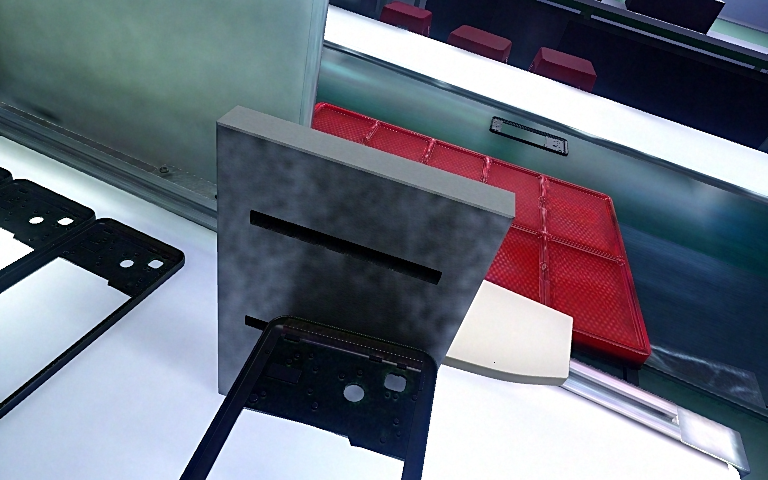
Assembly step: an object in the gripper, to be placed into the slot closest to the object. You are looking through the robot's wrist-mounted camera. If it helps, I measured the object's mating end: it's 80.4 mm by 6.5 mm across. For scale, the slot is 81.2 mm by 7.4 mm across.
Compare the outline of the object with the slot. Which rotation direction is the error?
Counterclockwise
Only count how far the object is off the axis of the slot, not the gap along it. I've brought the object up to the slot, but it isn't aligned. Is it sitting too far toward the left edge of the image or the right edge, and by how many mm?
The right edge, 13.0 mm
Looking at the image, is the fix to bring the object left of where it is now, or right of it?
The fix is to bring it left.
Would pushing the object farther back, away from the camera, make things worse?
No
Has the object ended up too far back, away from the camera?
No
